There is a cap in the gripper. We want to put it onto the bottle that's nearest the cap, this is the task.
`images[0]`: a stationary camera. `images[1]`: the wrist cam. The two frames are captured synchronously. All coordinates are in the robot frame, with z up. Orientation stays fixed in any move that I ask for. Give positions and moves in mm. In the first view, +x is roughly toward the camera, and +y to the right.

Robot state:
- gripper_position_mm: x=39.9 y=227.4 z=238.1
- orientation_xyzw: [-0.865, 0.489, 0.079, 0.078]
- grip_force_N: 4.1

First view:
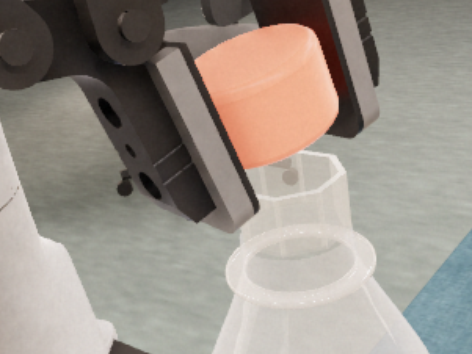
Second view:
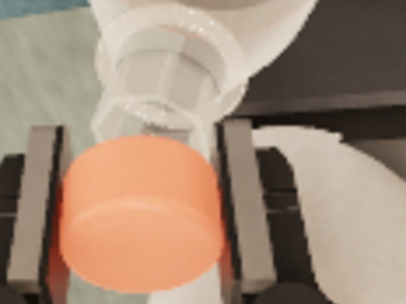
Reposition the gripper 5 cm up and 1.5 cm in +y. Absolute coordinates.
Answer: x=39.9 y=242.4 z=288.1

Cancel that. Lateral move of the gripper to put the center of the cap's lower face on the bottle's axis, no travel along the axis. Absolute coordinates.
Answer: x=43.0 y=229.1 z=238.1
